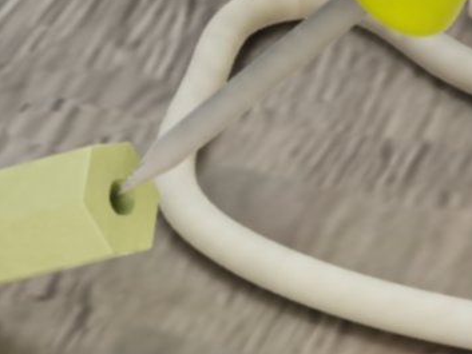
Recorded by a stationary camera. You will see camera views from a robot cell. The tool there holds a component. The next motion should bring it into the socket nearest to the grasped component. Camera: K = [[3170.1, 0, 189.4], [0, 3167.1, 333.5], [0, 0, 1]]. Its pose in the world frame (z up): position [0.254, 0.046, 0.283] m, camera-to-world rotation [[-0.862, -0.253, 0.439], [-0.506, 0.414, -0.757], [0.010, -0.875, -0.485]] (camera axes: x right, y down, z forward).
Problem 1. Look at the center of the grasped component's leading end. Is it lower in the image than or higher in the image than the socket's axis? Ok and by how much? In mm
2 mm higher
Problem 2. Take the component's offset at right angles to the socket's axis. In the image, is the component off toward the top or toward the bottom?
Top
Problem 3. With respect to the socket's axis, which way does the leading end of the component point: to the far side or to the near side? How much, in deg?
6° to the far side
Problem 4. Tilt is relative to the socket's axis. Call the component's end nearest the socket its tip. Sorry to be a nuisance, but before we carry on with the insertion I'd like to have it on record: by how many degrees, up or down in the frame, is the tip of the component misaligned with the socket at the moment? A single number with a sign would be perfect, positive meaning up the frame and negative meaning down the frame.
-18°
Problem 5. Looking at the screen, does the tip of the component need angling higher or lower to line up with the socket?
Higher
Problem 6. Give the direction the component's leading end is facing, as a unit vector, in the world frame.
[0.70, -0.02, -0.72]
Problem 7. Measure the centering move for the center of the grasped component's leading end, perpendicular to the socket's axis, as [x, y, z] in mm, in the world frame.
[-0.7, 0.2, -1.4]
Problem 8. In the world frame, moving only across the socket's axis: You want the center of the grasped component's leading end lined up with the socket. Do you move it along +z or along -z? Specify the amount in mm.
1 mm -z
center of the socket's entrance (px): (122, 197)
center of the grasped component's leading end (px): (124, 186)
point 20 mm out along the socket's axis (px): (211, 174)
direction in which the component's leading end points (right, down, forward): [-0.60, 0.44, 0.67]
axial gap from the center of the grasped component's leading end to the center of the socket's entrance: 1 mm
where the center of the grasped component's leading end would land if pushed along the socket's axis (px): (119, 188)
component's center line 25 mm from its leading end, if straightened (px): (237, 158)
